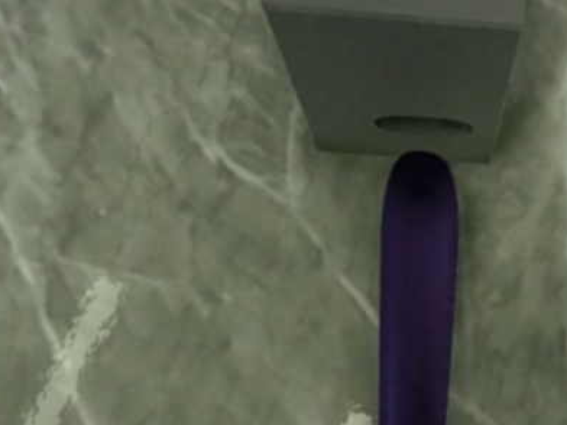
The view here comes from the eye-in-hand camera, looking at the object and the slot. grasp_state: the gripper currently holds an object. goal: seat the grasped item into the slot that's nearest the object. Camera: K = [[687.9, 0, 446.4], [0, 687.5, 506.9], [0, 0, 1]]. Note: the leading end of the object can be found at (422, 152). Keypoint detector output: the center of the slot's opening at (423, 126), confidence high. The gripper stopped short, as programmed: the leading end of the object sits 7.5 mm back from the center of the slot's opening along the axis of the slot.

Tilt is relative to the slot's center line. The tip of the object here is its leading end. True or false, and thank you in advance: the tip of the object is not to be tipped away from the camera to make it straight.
True
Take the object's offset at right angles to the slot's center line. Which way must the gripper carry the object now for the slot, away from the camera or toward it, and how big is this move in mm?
Away from the camera, 4 mm.
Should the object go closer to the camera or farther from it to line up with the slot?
Farther
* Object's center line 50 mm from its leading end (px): (412, 376)
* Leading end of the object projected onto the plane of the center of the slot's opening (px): (423, 117)
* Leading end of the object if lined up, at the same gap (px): (421, 160)
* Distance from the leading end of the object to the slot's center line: 4 mm
